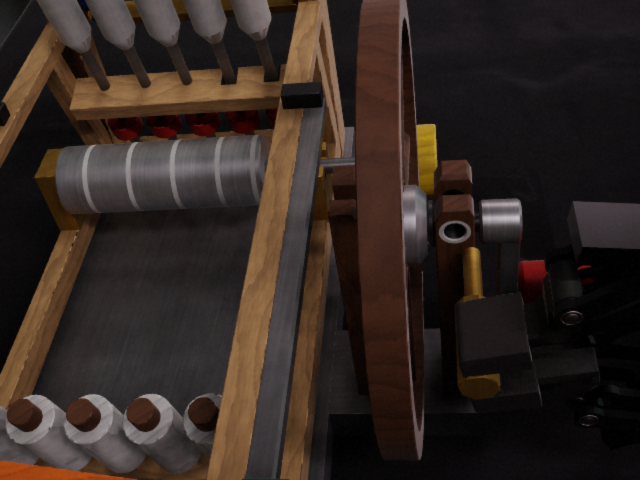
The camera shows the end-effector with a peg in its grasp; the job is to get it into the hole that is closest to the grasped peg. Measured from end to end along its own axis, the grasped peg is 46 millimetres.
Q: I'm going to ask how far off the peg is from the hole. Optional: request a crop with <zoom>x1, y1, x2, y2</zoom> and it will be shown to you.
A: <zoom>420, 200, 530, 310</zoom>
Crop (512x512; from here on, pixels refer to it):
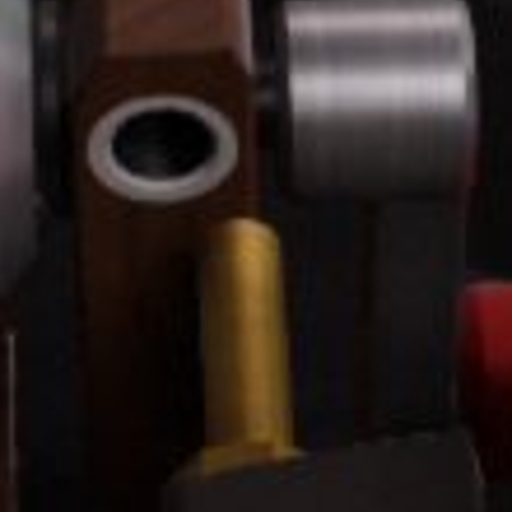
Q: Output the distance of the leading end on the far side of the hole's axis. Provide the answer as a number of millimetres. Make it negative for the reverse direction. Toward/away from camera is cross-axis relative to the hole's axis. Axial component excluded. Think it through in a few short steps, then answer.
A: Leading end at (237, 236), hole at (162, 148)
Gap along the axis ≈ 1.6 mm
Pushed straight in, it lands at (236, 217)
Its miss has a component of 72.6 px away from the camera
Scale that way ≈ 11.24 px/mm
Offset = 72.6 / 11.24 = 6.5 mm
Final answer: +6.5
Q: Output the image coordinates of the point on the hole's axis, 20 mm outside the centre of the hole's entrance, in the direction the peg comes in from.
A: (172, 400)
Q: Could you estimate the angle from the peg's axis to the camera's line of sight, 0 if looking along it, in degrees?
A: 48°
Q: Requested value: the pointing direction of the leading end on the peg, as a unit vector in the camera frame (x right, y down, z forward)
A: [0.08, -0.74, 0.67]
